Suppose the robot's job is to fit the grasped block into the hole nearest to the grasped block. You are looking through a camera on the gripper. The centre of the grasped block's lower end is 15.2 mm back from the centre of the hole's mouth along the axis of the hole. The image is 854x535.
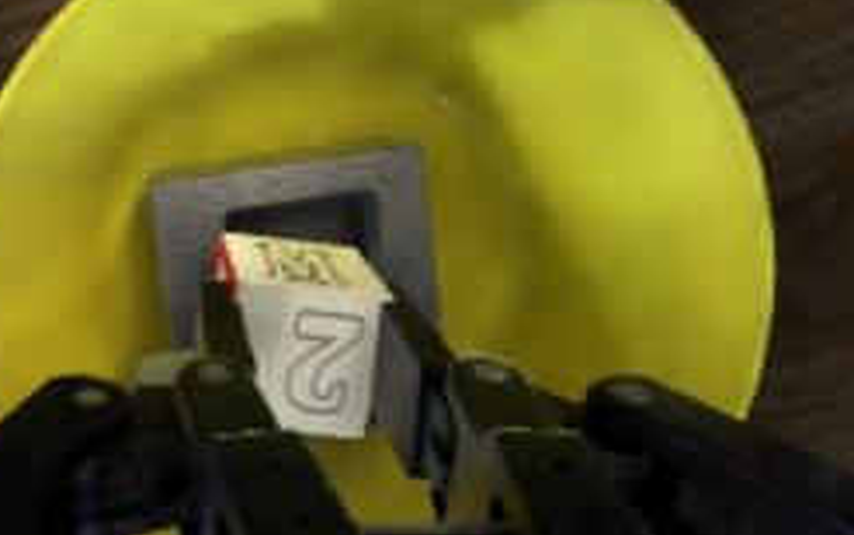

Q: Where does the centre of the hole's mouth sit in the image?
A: x=307, y=271

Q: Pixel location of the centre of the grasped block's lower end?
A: x=277, y=302

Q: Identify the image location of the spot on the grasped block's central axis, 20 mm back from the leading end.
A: x=294, y=338

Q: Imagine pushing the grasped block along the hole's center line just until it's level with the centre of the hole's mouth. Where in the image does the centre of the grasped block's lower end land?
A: x=270, y=287

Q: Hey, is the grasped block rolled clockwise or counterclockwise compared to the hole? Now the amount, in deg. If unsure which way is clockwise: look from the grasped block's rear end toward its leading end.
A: 16 degrees clockwise

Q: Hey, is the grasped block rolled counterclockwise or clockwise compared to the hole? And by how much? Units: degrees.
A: 16 degrees clockwise

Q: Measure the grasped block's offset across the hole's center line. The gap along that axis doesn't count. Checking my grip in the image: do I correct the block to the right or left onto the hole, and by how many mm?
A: Right, 9 mm

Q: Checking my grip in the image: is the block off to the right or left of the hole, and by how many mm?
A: Left, 9 mm

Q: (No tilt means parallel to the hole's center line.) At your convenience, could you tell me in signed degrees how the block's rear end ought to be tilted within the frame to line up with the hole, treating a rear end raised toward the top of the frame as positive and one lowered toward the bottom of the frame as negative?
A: +8°

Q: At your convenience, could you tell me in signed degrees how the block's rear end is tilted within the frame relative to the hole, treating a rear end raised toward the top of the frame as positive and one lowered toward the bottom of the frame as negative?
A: -8°

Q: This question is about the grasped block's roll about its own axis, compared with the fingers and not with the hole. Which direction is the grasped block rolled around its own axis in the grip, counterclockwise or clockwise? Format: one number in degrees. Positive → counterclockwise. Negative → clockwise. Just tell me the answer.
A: -7

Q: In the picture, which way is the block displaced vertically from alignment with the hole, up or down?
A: Down

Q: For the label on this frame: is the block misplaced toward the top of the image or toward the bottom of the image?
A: Bottom

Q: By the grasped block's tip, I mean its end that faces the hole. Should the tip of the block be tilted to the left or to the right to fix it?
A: The tip should be tilted to the right.

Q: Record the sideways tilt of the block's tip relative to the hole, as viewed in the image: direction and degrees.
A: Left, 3°
